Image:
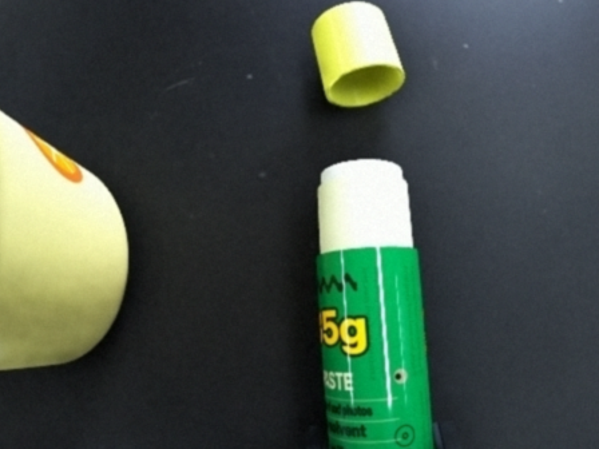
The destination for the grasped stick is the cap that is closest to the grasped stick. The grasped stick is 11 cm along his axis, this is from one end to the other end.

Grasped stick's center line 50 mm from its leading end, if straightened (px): (404, 334)

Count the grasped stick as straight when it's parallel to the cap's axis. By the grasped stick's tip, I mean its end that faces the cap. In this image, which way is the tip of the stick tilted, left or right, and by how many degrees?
Right, 10 degrees
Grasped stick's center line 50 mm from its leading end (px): (373, 339)
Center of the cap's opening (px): (365, 86)

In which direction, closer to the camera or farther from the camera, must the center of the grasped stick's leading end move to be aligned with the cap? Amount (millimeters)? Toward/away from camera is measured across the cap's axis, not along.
Farther, 16.4 mm
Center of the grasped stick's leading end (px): (361, 172)
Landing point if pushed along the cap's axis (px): (335, 71)
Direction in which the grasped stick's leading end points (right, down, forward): [-0.07, -0.95, 0.29]
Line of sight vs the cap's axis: 61 degrees
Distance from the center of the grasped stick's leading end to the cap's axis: 18.7 mm
